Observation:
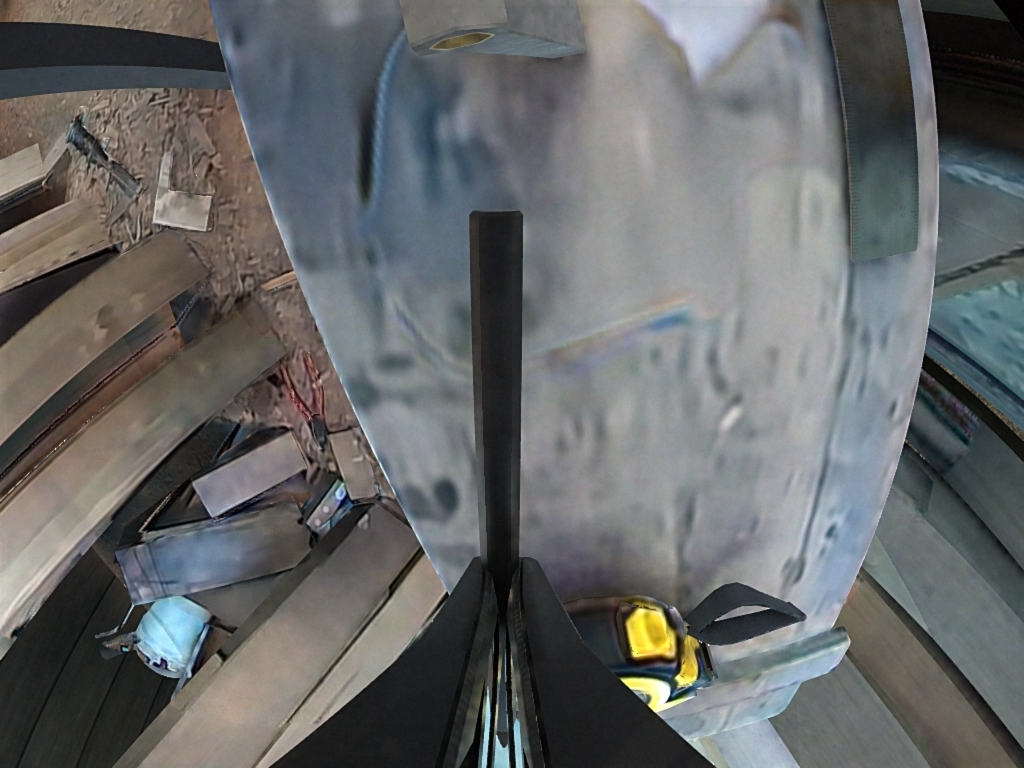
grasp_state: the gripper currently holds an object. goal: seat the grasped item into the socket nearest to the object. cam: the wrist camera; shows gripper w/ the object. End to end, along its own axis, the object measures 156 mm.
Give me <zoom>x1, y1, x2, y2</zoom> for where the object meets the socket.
<zoom>320, 0, 810, 490</zoom>
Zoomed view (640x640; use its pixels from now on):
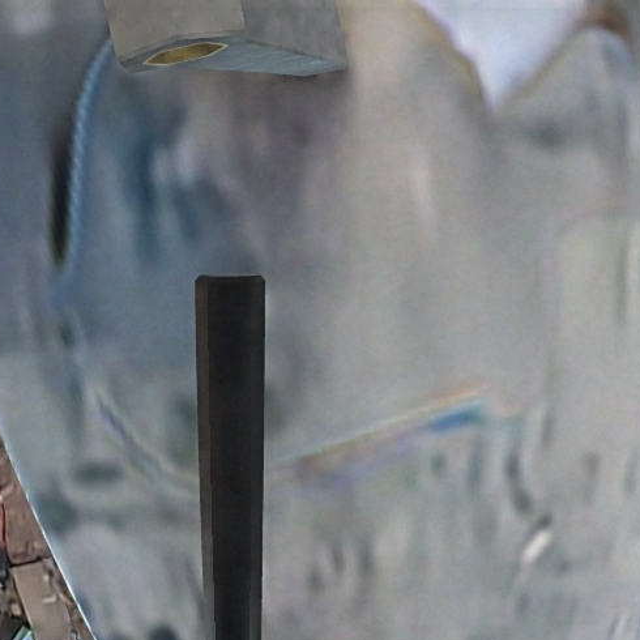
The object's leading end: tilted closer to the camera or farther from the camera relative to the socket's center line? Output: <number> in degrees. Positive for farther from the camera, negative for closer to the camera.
+5
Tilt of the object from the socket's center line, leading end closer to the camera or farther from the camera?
farther
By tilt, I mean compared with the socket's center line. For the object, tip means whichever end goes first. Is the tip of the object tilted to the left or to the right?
The tip is tilted to the right.
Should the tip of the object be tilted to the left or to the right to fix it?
The tip should be tilted to the left.
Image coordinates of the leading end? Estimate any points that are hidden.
(230, 274)
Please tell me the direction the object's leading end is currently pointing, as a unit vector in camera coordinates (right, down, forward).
[0.00, -0.91, -0.41]
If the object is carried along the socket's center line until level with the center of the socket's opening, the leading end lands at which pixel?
(180, 45)
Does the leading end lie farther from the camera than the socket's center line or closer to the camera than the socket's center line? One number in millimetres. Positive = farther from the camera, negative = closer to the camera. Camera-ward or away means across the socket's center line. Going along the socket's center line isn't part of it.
-5.0
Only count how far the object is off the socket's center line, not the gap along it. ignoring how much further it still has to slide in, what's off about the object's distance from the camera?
it's too close
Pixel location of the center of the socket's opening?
(185, 53)
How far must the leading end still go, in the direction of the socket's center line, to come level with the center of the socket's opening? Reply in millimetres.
25.1 mm
